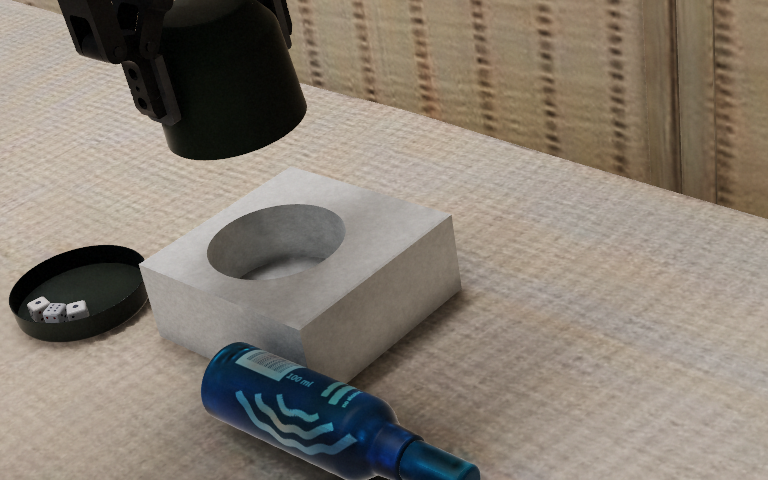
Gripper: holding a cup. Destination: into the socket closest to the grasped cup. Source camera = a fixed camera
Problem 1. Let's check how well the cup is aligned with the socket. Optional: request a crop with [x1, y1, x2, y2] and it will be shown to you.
[20, 0, 450, 430]
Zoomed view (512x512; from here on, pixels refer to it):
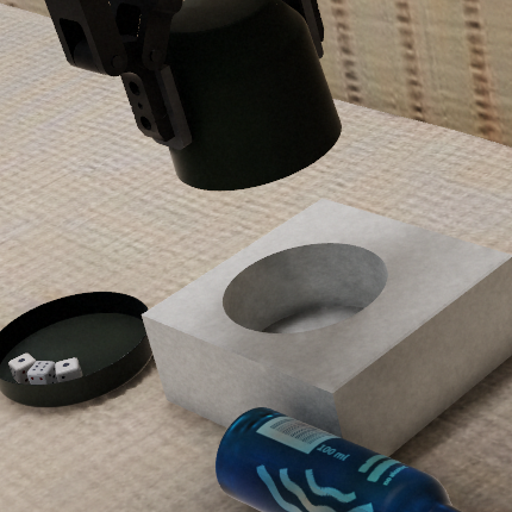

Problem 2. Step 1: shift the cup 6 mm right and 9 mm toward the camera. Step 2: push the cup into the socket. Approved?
Not yet. Swing the cup's tail end 4° right, pivoting on its bottom. Then make that move, and push it straight in.
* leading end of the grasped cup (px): (258, 145)
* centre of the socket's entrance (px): (305, 286)
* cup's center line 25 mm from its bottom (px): (242, 95)
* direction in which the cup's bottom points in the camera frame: [0.21, 0.82, 0.54]
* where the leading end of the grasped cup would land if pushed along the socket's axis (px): (289, 279)
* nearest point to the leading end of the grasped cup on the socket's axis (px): (274, 151)
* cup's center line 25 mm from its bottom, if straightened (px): (246, 94)
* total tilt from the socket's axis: 4°
